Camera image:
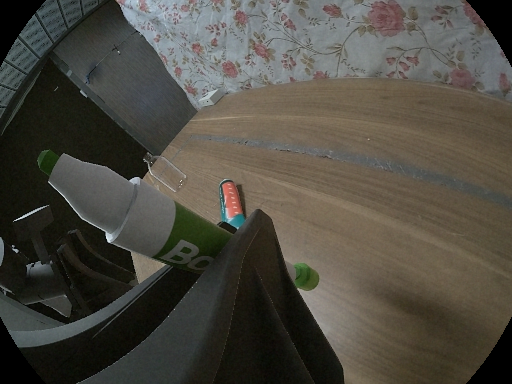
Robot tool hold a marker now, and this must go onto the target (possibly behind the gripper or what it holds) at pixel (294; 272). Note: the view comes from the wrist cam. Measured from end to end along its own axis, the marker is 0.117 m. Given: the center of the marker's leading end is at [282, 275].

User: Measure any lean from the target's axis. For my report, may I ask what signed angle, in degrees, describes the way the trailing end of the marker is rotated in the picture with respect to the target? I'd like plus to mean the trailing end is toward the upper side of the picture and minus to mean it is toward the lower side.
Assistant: -3°

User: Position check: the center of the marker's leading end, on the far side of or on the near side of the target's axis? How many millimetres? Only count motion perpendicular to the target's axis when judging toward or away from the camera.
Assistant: 1 mm to the far side

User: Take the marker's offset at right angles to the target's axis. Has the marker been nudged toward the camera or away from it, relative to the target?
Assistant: Away from it

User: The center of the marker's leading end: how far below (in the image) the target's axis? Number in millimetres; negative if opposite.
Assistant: 5

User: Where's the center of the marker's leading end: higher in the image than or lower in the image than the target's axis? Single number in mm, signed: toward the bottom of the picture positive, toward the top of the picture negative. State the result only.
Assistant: 5

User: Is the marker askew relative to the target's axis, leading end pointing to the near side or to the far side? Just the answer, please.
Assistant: Far side

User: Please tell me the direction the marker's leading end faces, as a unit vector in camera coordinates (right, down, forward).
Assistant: [0.52, 0.48, 0.71]

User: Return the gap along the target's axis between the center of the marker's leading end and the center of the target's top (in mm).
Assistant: 11

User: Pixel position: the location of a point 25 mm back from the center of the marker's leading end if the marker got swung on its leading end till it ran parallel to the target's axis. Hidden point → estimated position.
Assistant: [260, 265]

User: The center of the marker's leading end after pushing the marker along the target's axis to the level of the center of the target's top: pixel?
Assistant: [289, 278]
